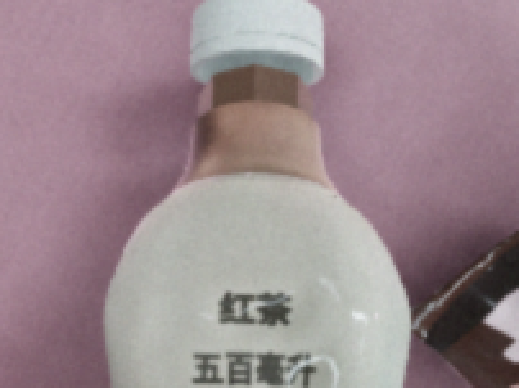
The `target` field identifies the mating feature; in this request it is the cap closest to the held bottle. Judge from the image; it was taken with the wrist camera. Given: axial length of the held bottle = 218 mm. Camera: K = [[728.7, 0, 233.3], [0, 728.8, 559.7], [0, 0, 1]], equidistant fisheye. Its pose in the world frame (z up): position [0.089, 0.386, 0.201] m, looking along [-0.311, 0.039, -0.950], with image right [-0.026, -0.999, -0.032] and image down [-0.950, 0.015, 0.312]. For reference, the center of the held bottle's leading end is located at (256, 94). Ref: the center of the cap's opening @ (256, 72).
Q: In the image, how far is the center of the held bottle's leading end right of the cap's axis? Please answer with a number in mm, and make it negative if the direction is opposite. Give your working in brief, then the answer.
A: Leading end at (256, 94), cap at (256, 72)
Gap along the axis ≈ 7.1 mm
Pushed straight in, it lands at (256, 67)
Its miss has a component of 0.8 px left
Scale that way ≈ 4.35 px/mm
Offset = 0.8 / 4.35 = 0.2 mm
Final answer: -0.2
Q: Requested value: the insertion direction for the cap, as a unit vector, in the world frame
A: [1.00, -0.04, -0.01]
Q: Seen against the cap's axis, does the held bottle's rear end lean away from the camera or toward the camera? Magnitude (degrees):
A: toward, 14 deg
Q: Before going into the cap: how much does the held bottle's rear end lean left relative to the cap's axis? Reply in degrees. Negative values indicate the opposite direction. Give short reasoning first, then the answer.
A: Leading end at (256, 94)
50 mm back along its center line: (254, 294)
If it were straight, that would be at (253, 303)
The difference has a component of 0.9 px right
At about 4.62 px/mm, that's 0.9 / 4.62 = 0.2 mm
Its rear end leans asin(0.2 / 50) = 0° that way
Final answer: 0
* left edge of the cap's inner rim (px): (198, 72)
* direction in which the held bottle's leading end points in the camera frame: [0.01, -1.00, -0.07]
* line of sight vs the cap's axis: 69 deg
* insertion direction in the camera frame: [0.01, -0.95, -0.30]
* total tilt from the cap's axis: 14 deg
